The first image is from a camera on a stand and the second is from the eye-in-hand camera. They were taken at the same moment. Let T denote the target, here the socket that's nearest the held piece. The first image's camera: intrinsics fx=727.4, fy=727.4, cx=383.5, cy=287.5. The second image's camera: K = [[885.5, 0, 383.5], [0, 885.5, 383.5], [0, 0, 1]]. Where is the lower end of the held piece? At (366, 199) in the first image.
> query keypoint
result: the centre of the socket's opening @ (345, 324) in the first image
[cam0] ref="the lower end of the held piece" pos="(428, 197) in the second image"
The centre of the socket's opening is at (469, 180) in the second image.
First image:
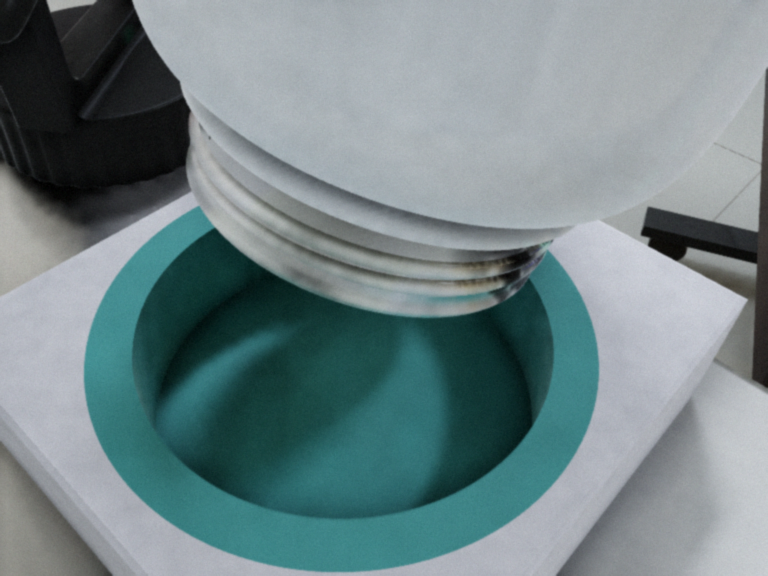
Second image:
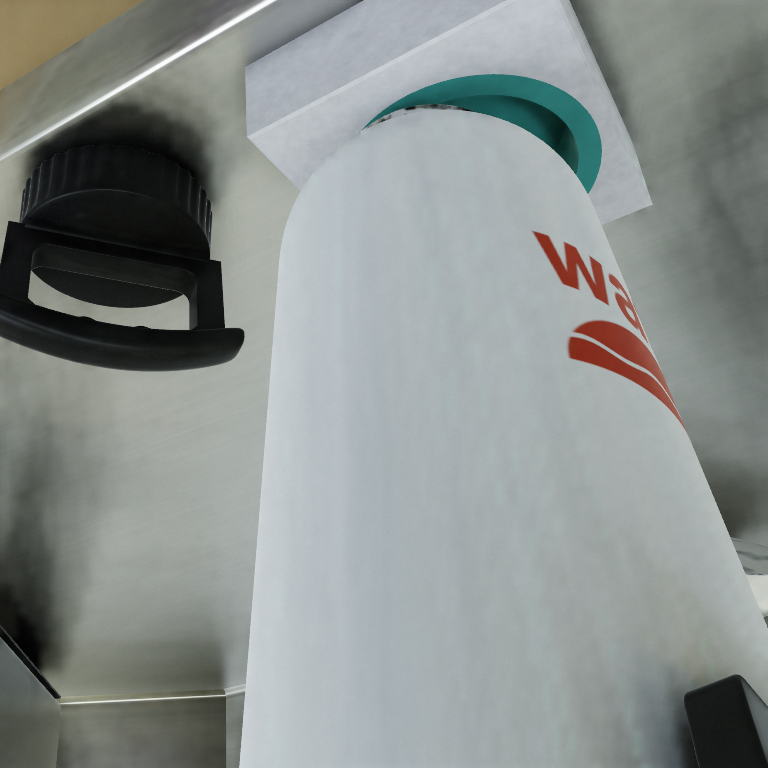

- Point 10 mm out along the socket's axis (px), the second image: (474, 203)
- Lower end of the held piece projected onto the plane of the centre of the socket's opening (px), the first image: (365, 254)
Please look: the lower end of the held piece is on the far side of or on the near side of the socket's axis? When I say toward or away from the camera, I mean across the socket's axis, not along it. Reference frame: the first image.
Far side
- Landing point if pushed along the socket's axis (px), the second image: (423, 165)
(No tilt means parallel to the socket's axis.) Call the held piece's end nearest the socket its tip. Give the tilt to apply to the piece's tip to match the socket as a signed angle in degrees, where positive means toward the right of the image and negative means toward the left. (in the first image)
+16°
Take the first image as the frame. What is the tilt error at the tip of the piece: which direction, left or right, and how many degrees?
Left, 16°
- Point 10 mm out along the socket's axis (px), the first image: (345, 284)
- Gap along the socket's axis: 14 mm
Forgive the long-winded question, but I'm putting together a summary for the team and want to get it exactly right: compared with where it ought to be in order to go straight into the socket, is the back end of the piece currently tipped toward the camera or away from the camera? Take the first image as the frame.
Away
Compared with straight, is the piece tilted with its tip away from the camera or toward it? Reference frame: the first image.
It's tilted with its tip toward the camera.
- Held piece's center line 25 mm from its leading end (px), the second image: (435, 241)
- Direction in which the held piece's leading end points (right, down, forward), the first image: [-0.30, 0.75, 0.59]
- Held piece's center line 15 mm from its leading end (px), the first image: (392, 125)
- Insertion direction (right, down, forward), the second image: [-0.10, -0.86, 0.50]
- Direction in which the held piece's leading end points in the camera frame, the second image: [-0.04, -0.67, 0.74]
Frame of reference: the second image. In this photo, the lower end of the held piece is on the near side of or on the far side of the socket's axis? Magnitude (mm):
11 mm to the near side
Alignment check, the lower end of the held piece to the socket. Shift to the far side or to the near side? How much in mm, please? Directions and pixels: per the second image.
11 mm to the far side
